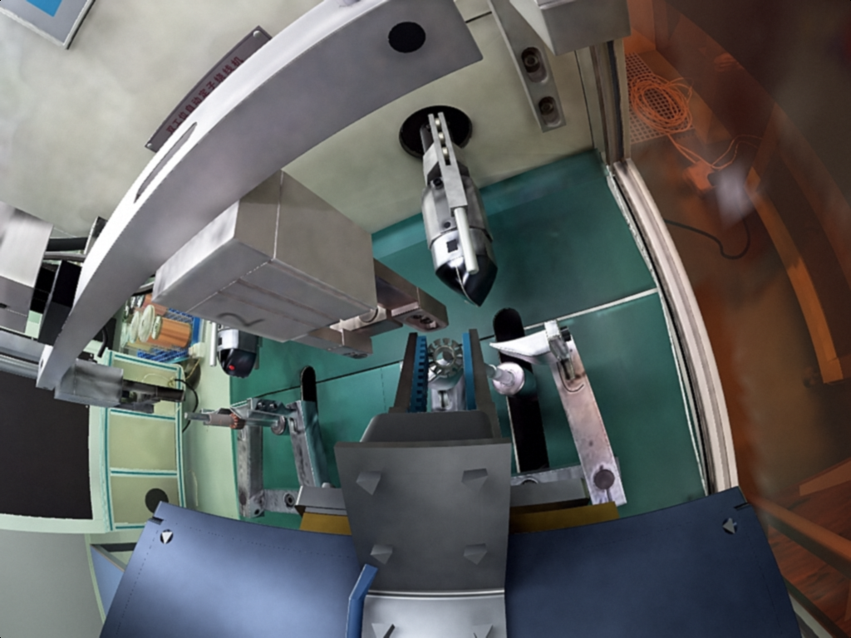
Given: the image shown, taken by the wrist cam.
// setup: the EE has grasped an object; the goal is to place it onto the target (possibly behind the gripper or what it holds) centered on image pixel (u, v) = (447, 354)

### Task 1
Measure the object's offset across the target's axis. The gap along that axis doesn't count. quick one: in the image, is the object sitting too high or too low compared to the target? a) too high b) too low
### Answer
b
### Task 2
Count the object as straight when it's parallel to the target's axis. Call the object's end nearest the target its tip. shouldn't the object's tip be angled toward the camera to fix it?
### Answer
yes
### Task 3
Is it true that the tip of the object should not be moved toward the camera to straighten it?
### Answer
No
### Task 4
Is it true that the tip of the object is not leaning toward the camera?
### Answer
Yes
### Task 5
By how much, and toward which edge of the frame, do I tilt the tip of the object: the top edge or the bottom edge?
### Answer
7° toward the top edge
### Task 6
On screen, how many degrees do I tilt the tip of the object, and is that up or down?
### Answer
7°, up
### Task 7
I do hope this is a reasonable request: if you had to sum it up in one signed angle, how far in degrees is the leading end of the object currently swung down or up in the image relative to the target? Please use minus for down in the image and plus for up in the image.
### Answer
-7°
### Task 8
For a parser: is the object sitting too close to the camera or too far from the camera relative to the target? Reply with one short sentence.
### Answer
It is too close to the camera.
